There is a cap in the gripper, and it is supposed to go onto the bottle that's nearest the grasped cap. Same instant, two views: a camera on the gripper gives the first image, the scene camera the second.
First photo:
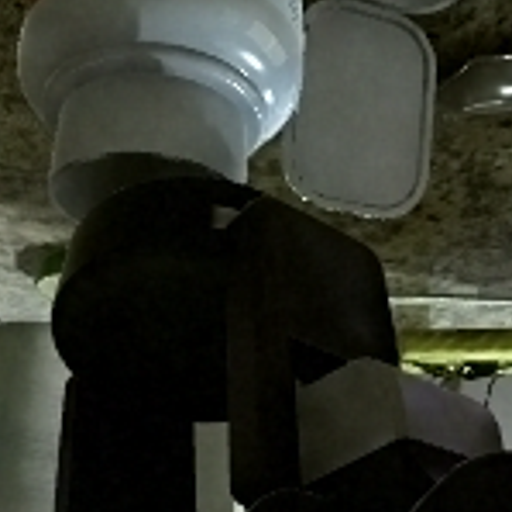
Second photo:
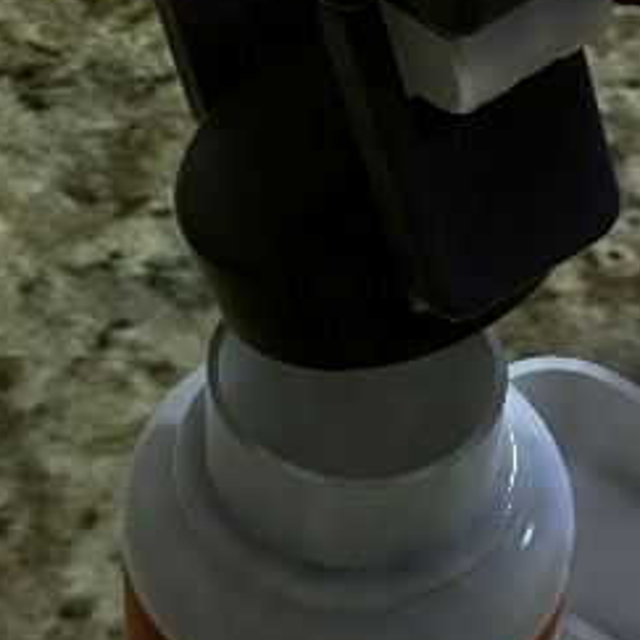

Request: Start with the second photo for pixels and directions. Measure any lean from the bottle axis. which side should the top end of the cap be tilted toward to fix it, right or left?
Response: right

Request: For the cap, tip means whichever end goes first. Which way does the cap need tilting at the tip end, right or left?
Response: Left

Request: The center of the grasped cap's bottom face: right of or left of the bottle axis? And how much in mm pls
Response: Right, 3.3 mm

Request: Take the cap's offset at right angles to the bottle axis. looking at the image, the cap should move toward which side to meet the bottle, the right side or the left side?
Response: the left side

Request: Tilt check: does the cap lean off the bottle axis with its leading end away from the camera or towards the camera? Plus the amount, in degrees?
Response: Towards, 6.9°

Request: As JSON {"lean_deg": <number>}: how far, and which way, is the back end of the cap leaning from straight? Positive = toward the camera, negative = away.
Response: {"lean_deg": -6.9}

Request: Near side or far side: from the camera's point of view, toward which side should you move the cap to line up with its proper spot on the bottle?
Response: Near side

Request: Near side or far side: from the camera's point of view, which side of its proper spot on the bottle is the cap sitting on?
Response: Far side

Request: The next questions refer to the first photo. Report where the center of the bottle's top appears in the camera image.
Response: (145, 202)

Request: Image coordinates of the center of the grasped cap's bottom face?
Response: (196, 277)

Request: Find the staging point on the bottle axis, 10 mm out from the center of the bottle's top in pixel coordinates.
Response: (139, 261)

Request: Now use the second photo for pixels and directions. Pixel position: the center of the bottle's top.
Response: (356, 367)

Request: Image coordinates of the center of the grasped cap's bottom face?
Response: (397, 236)

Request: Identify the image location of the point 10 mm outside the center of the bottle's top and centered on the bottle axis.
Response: (360, 305)

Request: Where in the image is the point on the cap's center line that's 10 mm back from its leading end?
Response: (367, 164)

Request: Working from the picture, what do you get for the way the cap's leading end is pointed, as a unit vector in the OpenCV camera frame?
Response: [0.34, 0.72, 0.61]

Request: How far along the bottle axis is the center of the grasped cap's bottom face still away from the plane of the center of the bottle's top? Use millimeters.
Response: 11.9 mm

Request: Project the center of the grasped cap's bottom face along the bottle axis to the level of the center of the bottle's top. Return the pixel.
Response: (392, 310)

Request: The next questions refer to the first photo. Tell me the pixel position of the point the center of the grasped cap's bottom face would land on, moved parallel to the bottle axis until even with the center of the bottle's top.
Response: (201, 206)
